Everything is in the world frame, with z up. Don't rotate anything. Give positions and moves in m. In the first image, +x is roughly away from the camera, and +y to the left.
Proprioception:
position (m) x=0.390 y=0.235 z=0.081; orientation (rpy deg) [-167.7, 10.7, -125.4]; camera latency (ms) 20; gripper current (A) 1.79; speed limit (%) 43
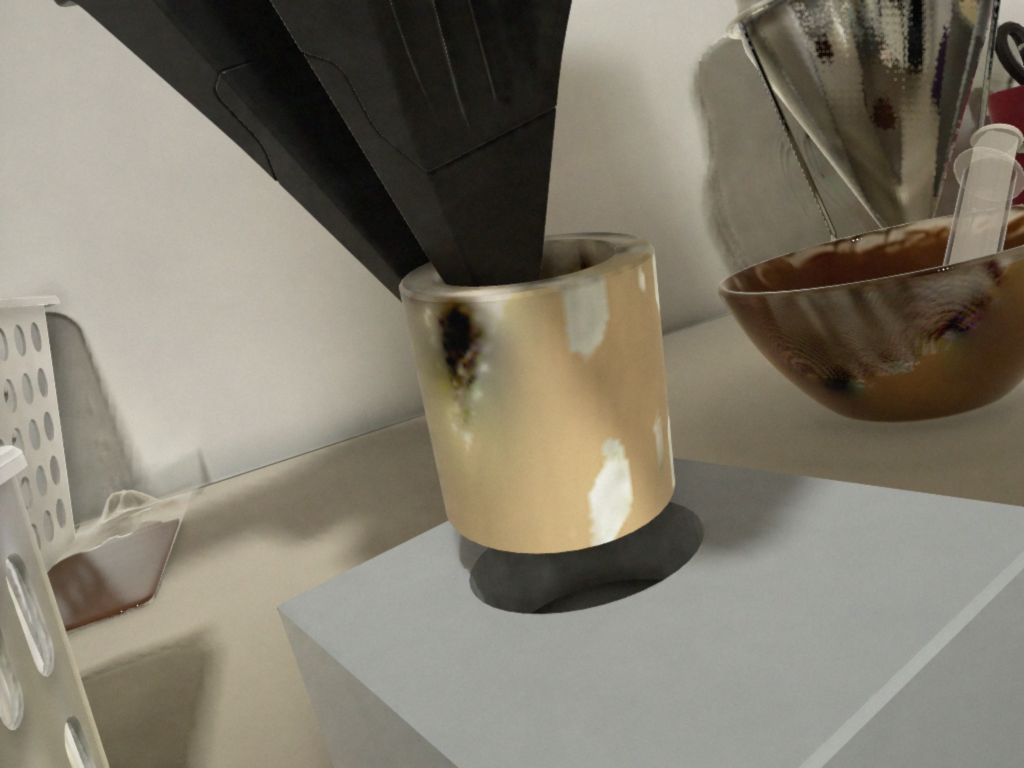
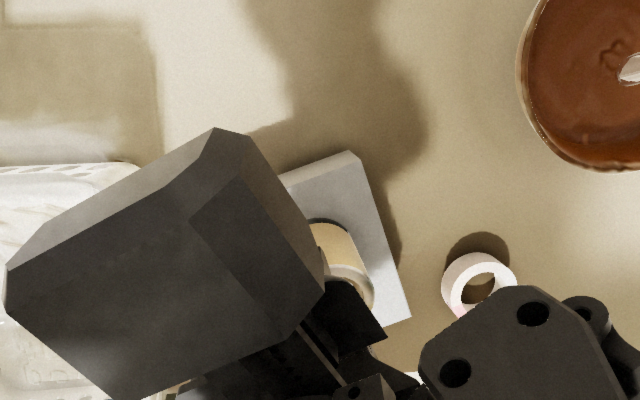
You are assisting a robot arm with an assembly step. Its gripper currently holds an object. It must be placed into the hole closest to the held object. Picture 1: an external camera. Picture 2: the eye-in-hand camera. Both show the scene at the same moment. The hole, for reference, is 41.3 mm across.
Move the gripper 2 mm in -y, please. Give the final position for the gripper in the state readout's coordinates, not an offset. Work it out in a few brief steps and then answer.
Now at x=0.390 y=0.235 z=0.081
Move by x=0.000 y=-0.002 z=0.000
x: 0.390 + 0.000 = 0.390
y: 0.235 - 0.002 = 0.233
z: 0.081 + 0.000 = 0.081
Final answer: x=0.390 y=0.233 z=0.081
